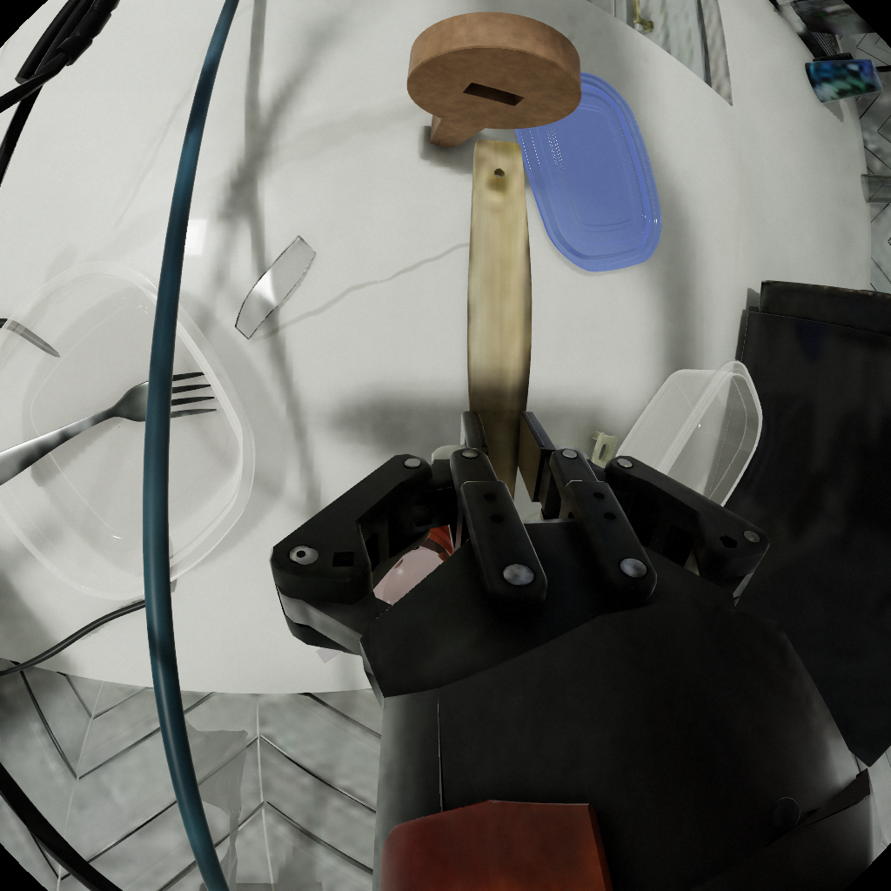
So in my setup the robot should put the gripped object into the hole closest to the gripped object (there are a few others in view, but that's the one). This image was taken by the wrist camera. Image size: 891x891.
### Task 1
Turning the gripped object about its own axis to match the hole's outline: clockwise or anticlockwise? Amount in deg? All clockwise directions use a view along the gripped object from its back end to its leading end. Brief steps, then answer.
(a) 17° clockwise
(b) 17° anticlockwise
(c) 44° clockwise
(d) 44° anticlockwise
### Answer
Across its leading end, its midline runs from (476, 141) to (518, 146)
Matched to the hole, that would run from (478, 138) to (516, 149)
So it's rolled about 17° anticlockwise
Final answer: a
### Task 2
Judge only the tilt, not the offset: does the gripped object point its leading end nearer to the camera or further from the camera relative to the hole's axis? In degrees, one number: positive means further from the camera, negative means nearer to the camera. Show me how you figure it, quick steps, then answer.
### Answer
If it were straight, the gripped object would be seen about 65° from end-on
It's seen about 54° from end-on
Its back end leans 65 - 54 = 11° nearer to the camera, so its leading end points further from the camera
Final answer: 11
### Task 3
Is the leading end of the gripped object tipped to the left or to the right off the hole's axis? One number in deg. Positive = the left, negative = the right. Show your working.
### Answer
Leading end at (497, 143)
50 mm back along its center line: (495, 234)
If it were straight, that would be at (492, 240)
The difference has a component of 2.4 px to the right
At about 2.26 px/mm, that's 2.4 / 2.26 = 1.1 mm
Its back end leans asin(1.1 / 50) = 1° that way, so its leading end points to the left
Final answer: 1
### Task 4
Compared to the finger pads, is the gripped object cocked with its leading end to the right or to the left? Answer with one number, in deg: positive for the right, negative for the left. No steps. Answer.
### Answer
2
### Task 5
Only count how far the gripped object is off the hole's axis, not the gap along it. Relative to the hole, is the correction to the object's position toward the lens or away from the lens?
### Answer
Toward the lens
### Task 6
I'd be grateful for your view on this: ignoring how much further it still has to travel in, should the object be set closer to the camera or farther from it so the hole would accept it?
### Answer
closer
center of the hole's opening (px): (493, 94)
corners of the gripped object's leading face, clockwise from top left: (477, 137), (520, 143), (517, 149), (475, 144)
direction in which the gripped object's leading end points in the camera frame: [0.06, -0.99, -0.11]
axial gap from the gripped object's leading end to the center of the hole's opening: 24.1 mm
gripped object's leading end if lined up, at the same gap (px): (492, 136)
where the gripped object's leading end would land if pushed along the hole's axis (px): (499, 103)
